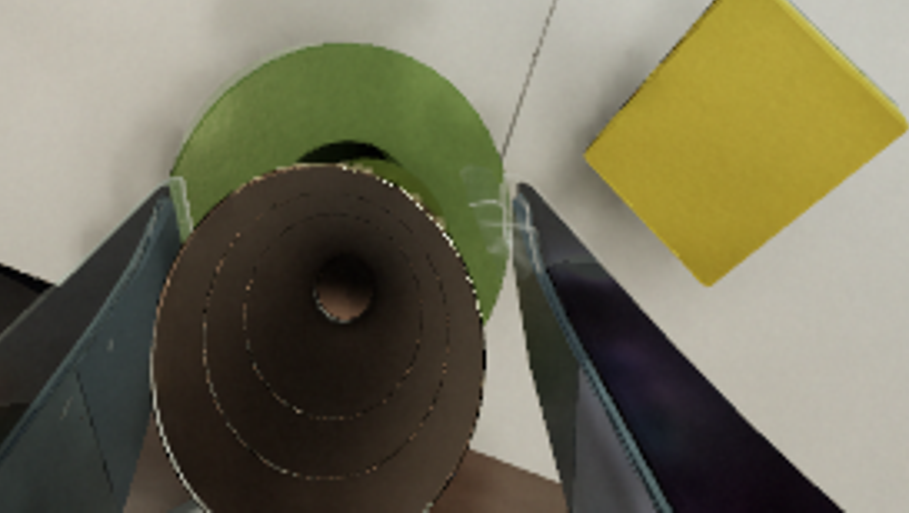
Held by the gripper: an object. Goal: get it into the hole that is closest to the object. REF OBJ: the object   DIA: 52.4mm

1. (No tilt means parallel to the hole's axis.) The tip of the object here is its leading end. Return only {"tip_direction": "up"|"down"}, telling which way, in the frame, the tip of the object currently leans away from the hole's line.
{"tip_direction": "down"}
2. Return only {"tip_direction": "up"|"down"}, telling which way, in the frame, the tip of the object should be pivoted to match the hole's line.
{"tip_direction": "up"}
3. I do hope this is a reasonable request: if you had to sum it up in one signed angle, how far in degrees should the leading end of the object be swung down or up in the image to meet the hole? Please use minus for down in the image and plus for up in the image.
+11°
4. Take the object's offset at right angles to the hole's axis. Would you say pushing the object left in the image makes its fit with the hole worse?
No
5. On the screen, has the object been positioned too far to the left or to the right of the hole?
It has been positioned too far to the right.
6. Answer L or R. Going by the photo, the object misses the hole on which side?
R
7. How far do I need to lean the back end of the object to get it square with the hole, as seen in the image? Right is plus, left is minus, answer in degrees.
16°
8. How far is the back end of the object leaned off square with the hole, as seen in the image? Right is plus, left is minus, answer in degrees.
-16°
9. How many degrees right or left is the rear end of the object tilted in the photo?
16° left.
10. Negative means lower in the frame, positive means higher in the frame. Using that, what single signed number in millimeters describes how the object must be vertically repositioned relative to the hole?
+2 mm
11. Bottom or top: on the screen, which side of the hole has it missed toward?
bottom
